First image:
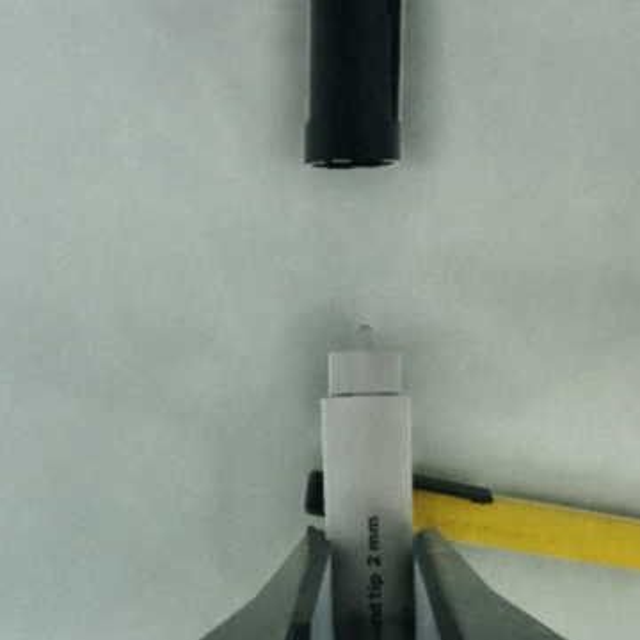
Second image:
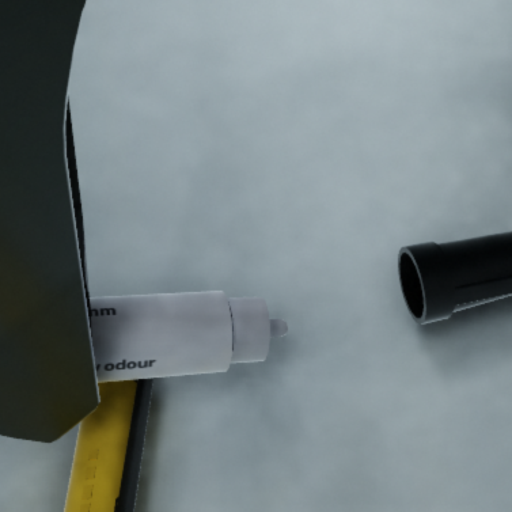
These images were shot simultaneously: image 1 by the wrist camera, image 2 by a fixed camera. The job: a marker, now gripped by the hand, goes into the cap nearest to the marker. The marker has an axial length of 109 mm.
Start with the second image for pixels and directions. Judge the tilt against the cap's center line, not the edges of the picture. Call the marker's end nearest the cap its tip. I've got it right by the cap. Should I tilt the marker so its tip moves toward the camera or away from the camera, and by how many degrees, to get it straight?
Tip toward the camera, 11°
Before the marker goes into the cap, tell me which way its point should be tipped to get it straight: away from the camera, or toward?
Toward
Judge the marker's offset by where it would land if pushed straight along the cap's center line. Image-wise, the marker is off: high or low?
Low
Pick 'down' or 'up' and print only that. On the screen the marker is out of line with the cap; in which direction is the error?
down
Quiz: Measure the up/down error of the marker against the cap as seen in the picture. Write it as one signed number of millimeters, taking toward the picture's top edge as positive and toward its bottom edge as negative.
-2.6 mm
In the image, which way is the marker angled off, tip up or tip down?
Tip down
